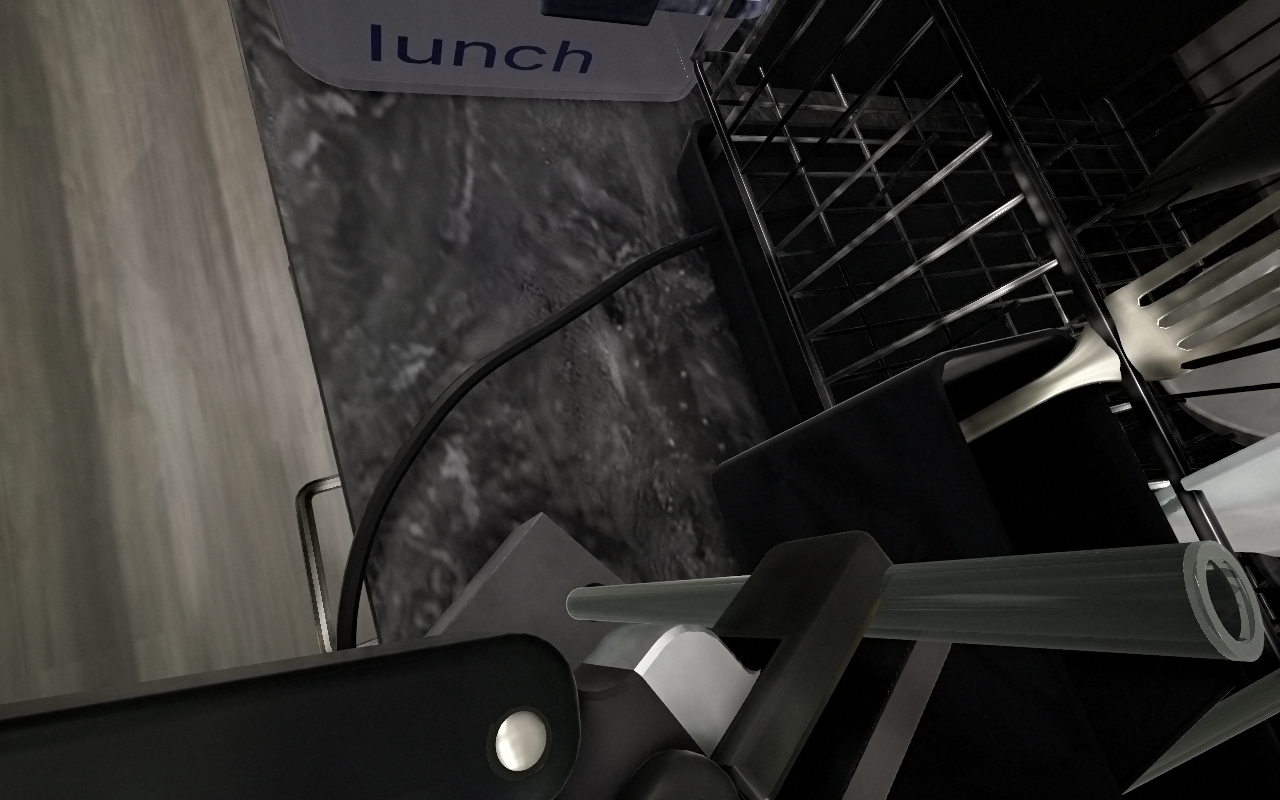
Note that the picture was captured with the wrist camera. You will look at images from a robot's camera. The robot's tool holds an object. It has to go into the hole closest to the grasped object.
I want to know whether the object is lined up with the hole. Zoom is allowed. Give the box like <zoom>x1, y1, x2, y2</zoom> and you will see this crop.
<zoom>510, 550, 640, 680</zoom>
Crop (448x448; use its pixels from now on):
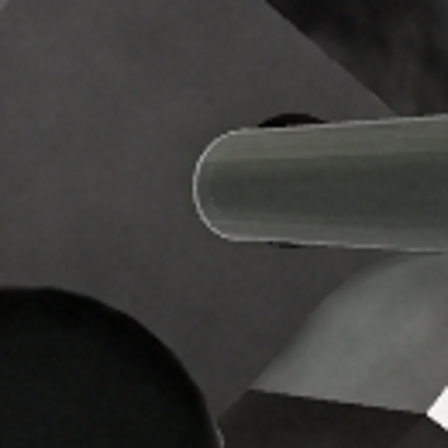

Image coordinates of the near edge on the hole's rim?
(231, 179)

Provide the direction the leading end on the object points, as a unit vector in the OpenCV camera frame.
[-0.44, 0.31, 0.85]

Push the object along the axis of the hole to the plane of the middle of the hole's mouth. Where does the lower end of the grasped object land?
(236, 184)

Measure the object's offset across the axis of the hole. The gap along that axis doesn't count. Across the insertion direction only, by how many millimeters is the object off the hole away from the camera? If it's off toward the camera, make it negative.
-5.6 mm

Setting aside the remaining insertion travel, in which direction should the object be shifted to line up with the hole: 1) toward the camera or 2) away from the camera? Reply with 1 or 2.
2

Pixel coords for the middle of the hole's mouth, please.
(293, 179)

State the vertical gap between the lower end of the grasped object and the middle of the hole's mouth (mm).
2.2

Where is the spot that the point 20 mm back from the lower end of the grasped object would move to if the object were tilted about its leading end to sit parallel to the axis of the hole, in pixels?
(308, 184)

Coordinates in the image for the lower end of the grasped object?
(242, 184)

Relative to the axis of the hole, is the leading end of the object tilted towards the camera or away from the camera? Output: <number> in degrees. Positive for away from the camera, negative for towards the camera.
-4

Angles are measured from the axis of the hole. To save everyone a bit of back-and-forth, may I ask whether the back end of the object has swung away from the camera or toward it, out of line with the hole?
Away

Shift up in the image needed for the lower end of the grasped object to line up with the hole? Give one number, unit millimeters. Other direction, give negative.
0.4
